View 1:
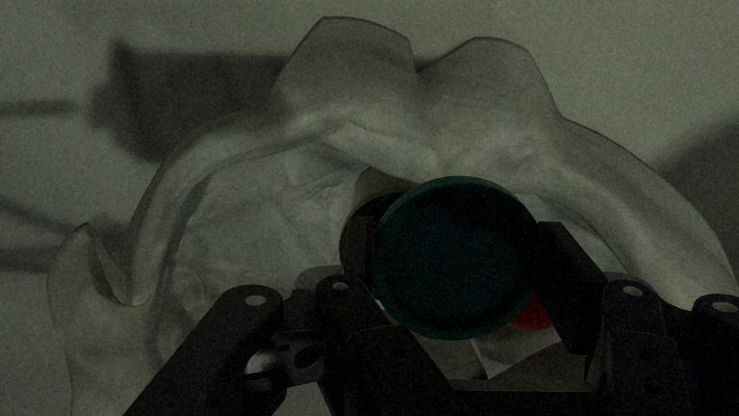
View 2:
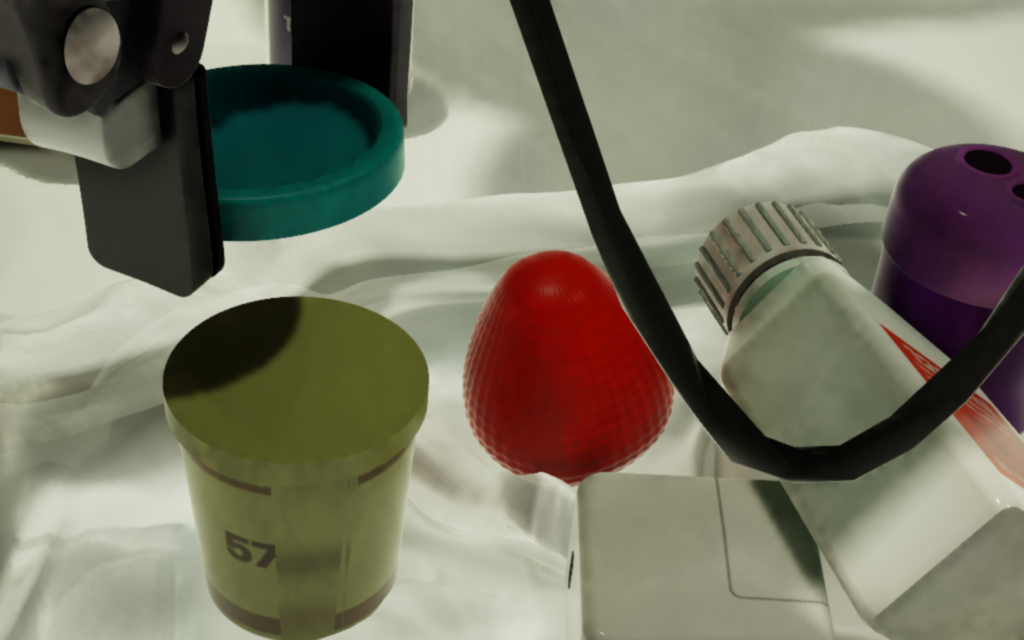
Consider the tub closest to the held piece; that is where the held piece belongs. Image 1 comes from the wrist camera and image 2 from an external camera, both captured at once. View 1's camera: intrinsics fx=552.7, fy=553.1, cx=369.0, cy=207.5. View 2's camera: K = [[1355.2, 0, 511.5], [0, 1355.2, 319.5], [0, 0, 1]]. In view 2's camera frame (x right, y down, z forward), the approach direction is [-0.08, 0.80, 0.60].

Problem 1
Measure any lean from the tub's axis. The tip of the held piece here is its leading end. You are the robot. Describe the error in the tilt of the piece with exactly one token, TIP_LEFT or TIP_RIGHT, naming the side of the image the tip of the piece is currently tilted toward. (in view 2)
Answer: TIP_RIGHT

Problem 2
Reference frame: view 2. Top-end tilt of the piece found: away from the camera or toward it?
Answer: The top end is tilted 2° away from the camera.

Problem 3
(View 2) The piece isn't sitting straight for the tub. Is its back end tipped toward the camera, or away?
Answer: Away

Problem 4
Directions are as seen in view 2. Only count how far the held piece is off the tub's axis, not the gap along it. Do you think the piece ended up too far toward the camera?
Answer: No

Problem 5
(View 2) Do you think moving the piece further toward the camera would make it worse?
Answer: No

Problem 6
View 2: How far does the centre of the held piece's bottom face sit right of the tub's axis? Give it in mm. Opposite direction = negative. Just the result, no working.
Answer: -5.6

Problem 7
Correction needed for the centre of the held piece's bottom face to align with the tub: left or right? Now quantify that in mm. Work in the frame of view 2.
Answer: Right, 5.6 mm
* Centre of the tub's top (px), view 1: (402, 250)
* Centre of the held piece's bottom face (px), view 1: (454, 255)
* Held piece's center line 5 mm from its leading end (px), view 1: (456, 263)
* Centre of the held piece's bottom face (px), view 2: (258, 165)
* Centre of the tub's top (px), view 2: (297, 373)
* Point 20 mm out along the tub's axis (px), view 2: (295, 280)
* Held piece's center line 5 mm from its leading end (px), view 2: (255, 139)
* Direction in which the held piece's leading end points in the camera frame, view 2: [-0.01, 0.82, 0.58]
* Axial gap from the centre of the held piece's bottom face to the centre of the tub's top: 30.9 mm
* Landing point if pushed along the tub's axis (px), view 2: (264, 309)
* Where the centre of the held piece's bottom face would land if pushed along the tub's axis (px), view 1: (440, 212)
